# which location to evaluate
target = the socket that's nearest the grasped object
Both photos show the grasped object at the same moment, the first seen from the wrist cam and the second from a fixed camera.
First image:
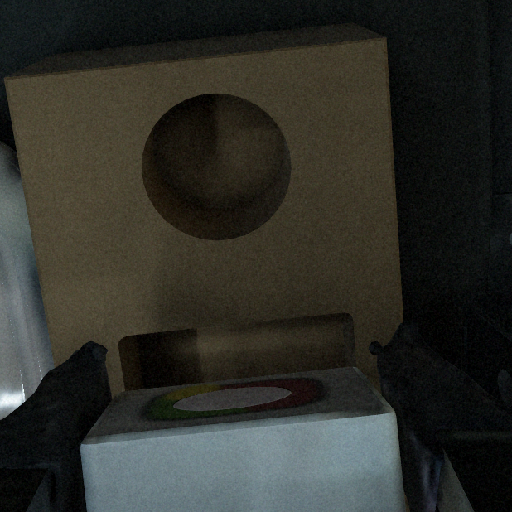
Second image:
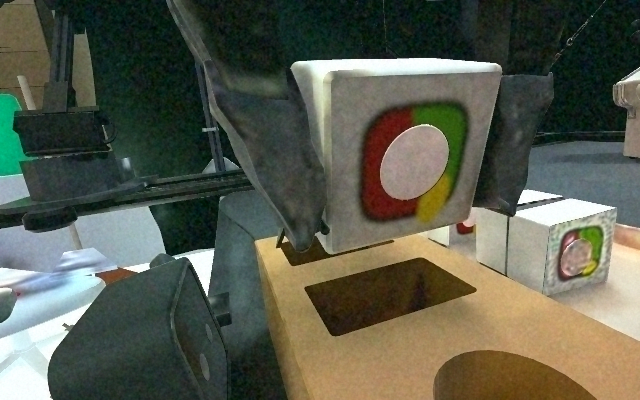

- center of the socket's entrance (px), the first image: [241, 388]
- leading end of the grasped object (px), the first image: [244, 445]
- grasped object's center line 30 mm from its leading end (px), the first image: [243, 502]
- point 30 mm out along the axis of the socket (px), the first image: [244, 478]
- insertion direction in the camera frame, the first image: [-0.02, -0.28, 0.96]
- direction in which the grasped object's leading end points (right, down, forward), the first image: [-0.01, -0.02, 1.00]
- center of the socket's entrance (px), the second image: [386, 288]
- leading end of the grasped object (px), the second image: [381, 216]
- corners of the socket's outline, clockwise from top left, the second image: [303, 287], [421, 256], [480, 290], [332, 338]
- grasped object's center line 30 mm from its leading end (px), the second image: [390, 94]
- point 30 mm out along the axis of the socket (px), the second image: [379, 180]
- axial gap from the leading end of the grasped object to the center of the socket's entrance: 20.6 mm
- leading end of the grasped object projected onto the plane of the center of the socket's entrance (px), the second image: [385, 289]
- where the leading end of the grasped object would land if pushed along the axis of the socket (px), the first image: [242, 388]

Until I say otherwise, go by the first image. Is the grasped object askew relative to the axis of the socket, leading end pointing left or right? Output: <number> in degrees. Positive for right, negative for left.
1

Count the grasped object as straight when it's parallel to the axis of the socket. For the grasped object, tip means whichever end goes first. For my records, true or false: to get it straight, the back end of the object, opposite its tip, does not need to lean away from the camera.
False

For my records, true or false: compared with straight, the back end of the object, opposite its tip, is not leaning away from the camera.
True

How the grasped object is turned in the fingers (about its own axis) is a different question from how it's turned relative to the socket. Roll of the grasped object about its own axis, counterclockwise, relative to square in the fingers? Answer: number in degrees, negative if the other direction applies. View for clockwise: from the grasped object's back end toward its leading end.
3

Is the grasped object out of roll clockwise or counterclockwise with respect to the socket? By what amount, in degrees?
0°

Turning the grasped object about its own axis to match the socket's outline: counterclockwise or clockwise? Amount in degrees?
0°

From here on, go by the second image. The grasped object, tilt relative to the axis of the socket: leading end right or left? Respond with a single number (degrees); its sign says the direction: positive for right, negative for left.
-7

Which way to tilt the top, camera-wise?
Away from the camera.
